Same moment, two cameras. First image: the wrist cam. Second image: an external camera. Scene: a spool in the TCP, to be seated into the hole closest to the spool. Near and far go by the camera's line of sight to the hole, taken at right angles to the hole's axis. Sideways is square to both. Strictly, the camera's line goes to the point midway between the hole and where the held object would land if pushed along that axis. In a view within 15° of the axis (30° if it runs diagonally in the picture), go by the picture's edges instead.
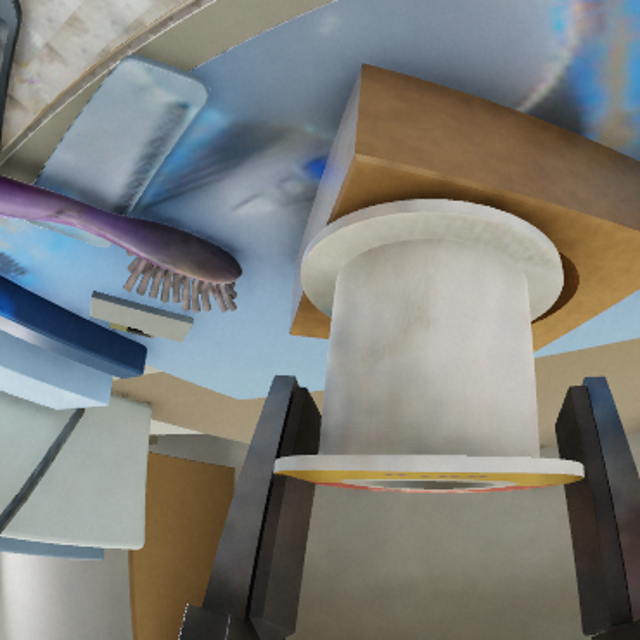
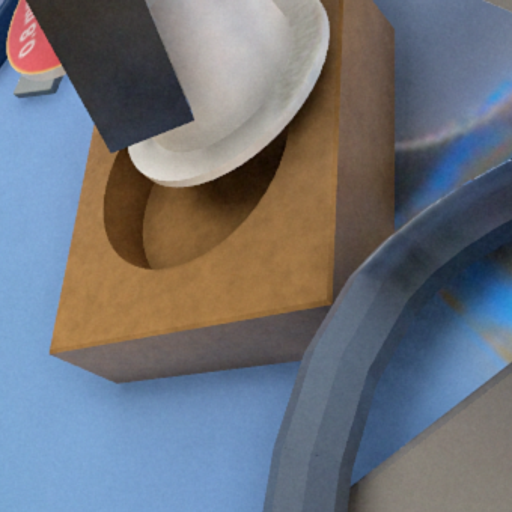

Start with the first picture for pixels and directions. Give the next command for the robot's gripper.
Tilt the spool's back end 4° to the right, pivoting on its leading end. Shift the spool 7.4 mm to the right and 15.4 mm away from the viewer. Then guide it straight in.
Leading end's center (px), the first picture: (431, 282)
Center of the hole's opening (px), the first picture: (468, 298)
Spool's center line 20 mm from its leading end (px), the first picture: (430, 382)
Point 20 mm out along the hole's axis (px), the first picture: (476, 384)
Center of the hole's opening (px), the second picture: (187, 161)
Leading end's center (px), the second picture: (223, 85)
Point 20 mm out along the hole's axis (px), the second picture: (124, 112)
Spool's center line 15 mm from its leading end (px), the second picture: (178, 40)
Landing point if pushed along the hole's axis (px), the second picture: (232, 93)
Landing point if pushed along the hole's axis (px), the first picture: (430, 267)
